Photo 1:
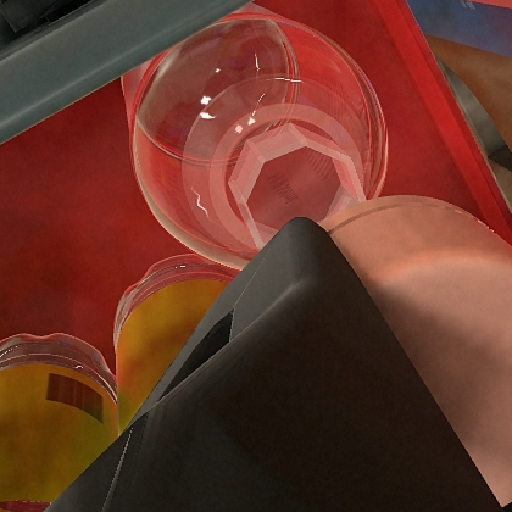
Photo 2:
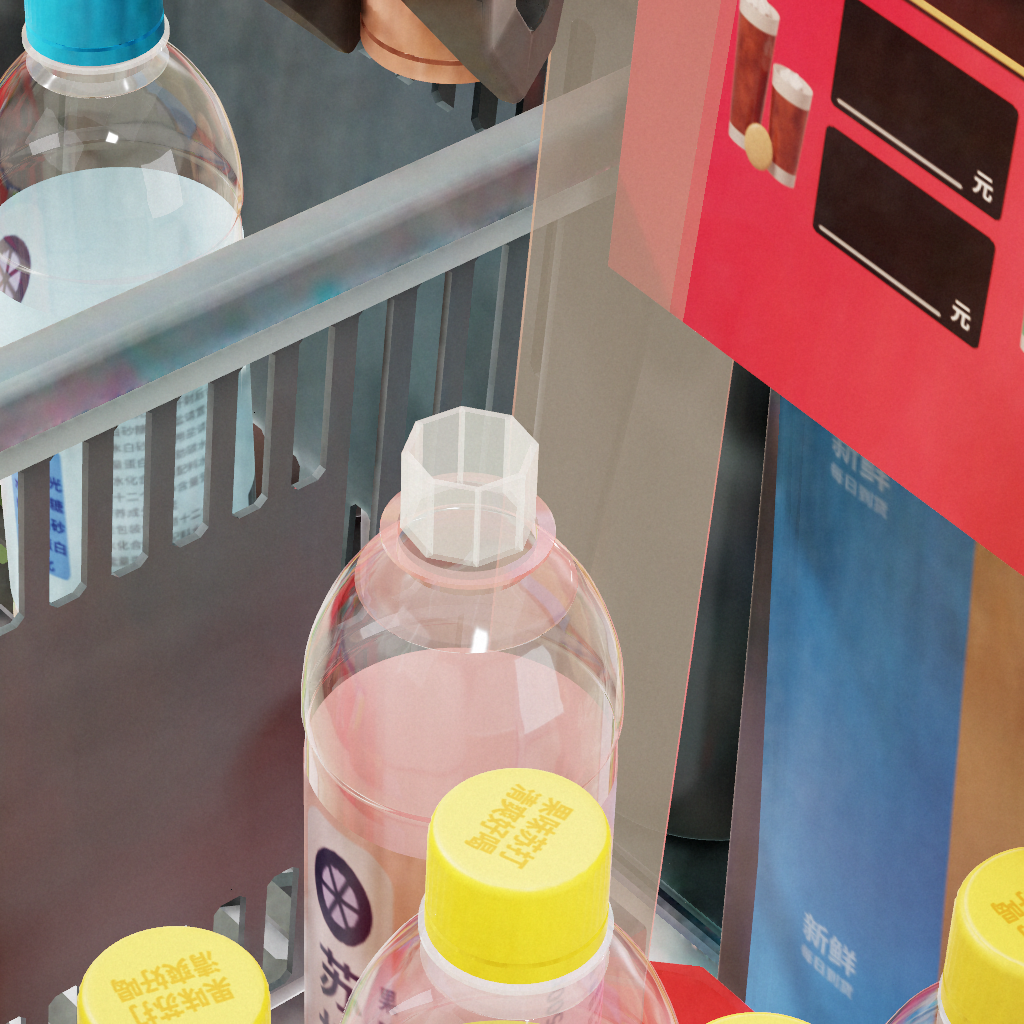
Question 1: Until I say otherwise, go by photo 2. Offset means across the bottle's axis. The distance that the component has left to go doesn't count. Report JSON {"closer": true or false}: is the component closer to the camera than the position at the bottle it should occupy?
{"closer": false}
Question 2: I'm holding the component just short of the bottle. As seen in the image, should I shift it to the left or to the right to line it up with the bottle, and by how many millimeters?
To the right, 5 mm
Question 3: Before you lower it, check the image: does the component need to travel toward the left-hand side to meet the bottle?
No
